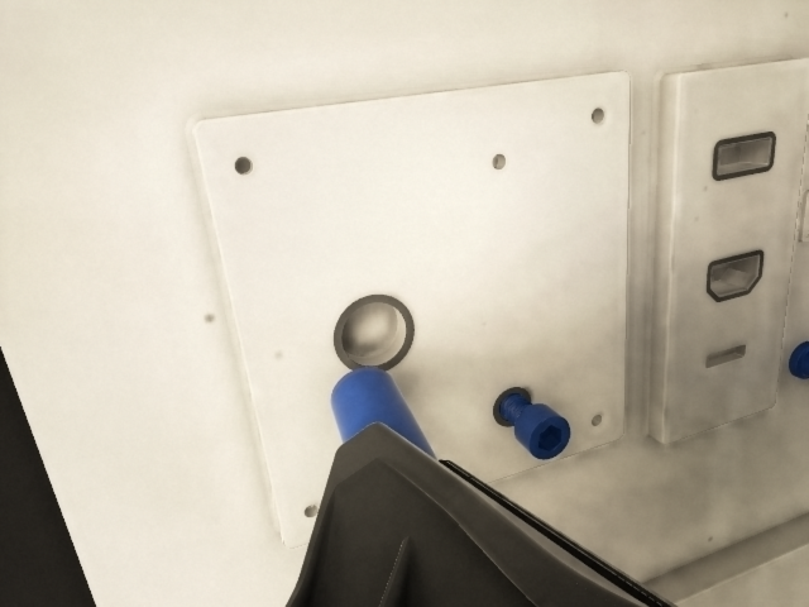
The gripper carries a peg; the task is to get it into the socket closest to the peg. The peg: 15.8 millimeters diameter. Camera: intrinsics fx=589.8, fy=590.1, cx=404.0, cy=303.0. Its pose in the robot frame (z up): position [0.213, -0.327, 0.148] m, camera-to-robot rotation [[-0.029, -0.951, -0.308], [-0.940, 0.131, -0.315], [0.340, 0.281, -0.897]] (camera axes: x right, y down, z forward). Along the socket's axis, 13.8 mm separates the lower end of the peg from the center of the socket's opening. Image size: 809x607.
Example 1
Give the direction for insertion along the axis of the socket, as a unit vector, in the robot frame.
[0.00, 0.00, -1.00]
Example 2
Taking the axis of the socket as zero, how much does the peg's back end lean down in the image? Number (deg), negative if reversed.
4
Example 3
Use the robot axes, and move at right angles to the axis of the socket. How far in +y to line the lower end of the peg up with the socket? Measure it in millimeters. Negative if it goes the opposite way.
-7.3
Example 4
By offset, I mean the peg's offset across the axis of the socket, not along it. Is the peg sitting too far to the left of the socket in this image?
Yes
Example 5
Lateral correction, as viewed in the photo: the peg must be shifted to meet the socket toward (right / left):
Right
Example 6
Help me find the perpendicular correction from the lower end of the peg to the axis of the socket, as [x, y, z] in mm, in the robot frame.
[9.2, -7.3, 0.0]
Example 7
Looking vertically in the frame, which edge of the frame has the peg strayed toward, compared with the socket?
The bottom edge
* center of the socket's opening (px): (374, 335)
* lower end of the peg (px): (364, 396)
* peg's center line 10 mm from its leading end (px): (374, 419)
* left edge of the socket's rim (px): (341, 339)
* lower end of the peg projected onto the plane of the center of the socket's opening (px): (348, 373)
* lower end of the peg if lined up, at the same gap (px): (392, 354)
